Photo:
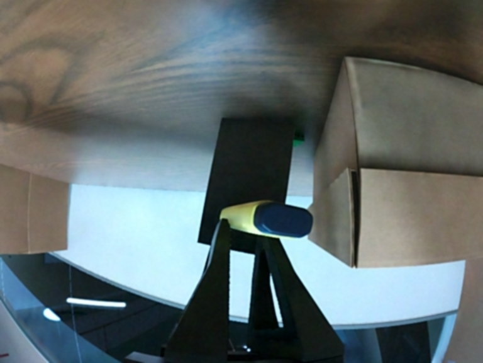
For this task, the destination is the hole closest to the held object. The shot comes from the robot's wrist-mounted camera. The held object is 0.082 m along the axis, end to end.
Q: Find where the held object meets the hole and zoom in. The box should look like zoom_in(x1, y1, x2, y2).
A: zoom_in(80, 120, 320, 360)
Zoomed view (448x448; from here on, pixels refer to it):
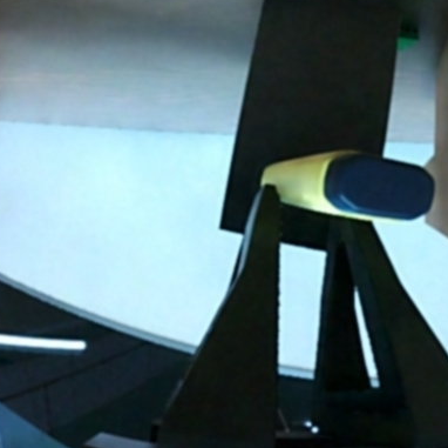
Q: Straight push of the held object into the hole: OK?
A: No. Swing the held object's tail end 24 deg to the left and 3 deg toward the top of the picture, pivoting on its leading end. Shift the held object 3.5 mm to the left. Then slide it straight in.
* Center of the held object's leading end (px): (293, 184)
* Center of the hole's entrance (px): (290, 187)
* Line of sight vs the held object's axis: 12 deg
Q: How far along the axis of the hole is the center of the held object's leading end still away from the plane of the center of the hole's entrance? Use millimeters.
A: Can't tell exactly from nearly end-on: probably 0 to 16 mm. A side view would settle it.
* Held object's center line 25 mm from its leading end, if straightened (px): (276, 181)
